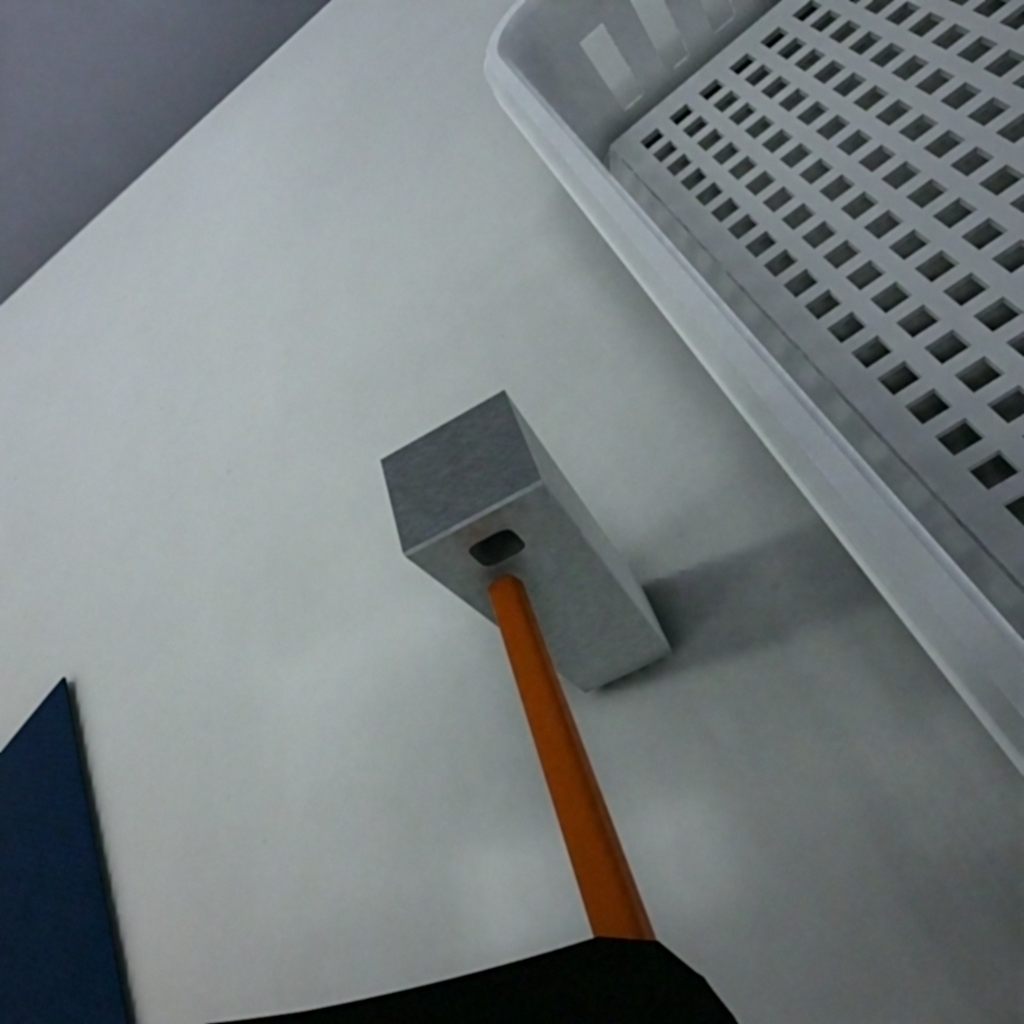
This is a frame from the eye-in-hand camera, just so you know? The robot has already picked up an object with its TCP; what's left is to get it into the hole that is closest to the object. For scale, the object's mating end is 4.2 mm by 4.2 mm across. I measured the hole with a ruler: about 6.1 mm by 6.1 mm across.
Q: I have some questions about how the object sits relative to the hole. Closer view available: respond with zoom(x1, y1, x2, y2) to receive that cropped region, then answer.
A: zoom(380, 470, 700, 790)
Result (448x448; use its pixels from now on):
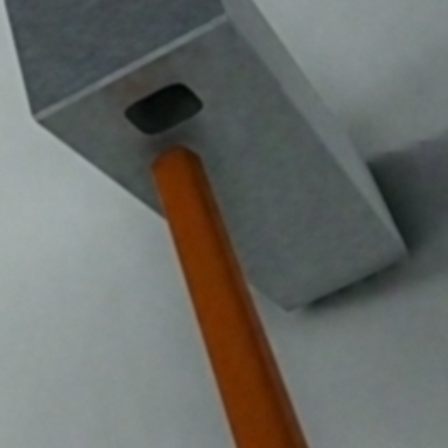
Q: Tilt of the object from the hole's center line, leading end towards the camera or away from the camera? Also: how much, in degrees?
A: 1 degree away
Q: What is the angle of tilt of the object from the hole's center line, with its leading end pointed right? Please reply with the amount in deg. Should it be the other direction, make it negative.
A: 0
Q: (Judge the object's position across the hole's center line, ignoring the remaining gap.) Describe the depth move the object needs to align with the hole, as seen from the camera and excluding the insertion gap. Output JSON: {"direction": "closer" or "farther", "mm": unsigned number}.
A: {"direction": "closer", "mm": 6}
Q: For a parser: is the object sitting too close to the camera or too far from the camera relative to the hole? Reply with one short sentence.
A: It is too far from the camera.
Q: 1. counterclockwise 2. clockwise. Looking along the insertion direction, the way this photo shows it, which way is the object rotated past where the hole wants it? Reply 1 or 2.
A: 1
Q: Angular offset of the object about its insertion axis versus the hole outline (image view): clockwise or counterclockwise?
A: counterclockwise
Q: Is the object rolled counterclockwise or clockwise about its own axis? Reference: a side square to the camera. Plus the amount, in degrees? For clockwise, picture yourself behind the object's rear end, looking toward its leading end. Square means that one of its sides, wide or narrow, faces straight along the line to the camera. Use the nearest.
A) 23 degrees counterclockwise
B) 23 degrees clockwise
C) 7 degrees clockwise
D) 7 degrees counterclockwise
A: A
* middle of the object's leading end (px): (173, 158)
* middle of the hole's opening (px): (164, 109)
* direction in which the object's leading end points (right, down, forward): [-0.29, -0.76, 0.59]
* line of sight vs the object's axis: 59 degrees
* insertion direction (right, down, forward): [-0.28, -0.77, 0.58]
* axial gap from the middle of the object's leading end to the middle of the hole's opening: 1 mm
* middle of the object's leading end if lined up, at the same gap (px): (168, 121)
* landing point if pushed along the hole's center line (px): (170, 146)
